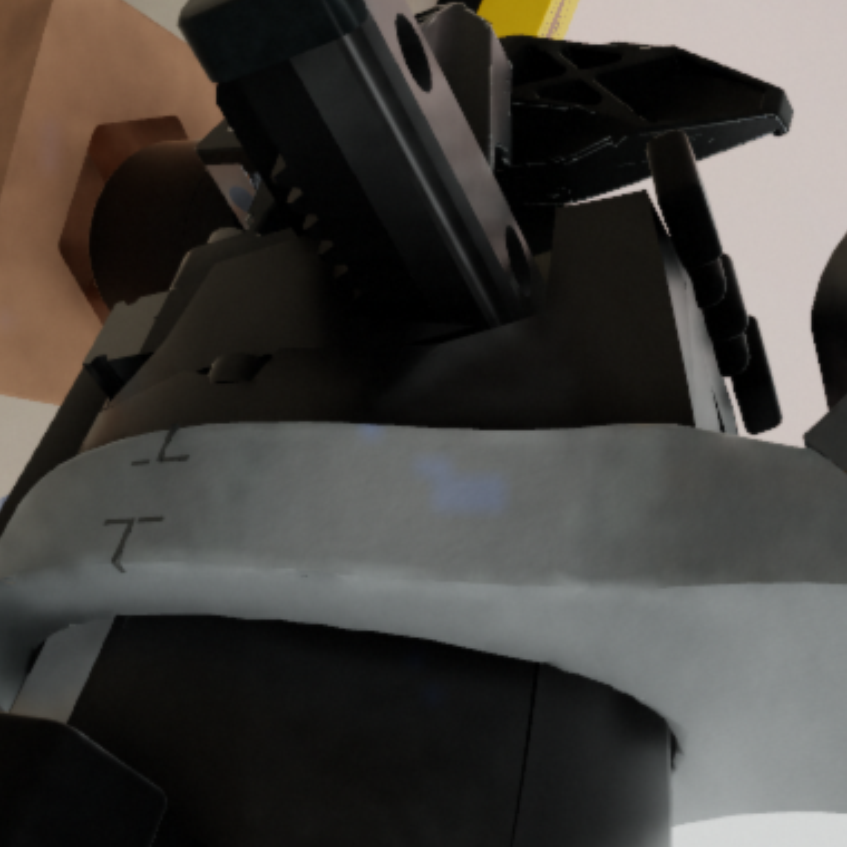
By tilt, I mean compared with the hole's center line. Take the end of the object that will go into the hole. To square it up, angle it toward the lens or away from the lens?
Toward the lens
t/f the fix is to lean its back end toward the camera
false
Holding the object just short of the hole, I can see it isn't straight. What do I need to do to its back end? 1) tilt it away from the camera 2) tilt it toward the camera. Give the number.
1
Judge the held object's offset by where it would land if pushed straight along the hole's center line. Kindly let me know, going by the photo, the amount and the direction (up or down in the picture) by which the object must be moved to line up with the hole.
Up, 3 mm
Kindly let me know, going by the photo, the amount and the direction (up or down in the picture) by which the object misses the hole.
Down, 3 mm
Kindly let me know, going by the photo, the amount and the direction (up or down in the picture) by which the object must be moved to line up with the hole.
Up, 3 mm
